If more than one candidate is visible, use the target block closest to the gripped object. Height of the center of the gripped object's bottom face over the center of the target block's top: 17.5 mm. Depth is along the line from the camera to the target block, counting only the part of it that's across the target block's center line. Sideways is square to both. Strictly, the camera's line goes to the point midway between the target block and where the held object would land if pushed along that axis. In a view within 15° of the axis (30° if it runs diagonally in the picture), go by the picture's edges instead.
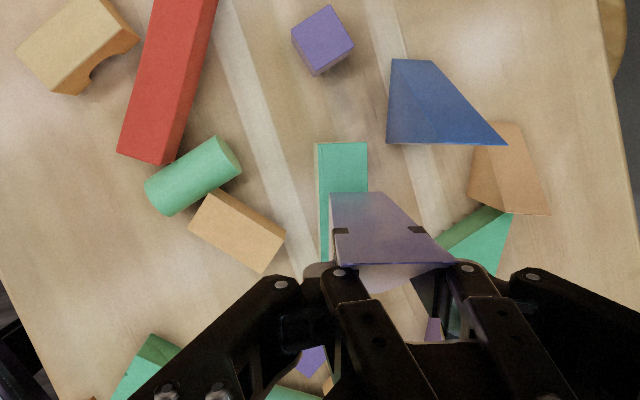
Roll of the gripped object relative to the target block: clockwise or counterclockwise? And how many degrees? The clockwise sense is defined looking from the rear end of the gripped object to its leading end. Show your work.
Across its leading end, its midline runs from (328, 243) to (381, 243)
Matched to the target block, that would run from (328, 244) to (381, 242)
So it's rolled about 1° clockwise
=> Clockwise, 1 degree
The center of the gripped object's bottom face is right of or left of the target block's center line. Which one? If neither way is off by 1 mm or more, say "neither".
Right
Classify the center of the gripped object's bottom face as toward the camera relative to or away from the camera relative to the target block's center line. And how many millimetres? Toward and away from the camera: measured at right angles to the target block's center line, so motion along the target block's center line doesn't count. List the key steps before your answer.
Leading end at (354, 243), target block at (344, 243)
Gap along the axis ≈ 17.5 mm
Pushed straight on, it lands at (351, 237)
Its miss has a component of 2.8 px toward the camera
Scale that way ≈ 1.28 px/mm
Offset = 2.8 / 1.28 = 2.2 mm
=> Toward, 2.2 mm
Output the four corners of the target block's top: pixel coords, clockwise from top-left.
(317, 143), (368, 141), (369, 335), (322, 337)
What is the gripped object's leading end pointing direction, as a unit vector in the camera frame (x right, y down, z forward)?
[-0.04, -0.17, 0.98]
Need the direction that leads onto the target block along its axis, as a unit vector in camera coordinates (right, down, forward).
[-0.05, -0.16, 0.99]
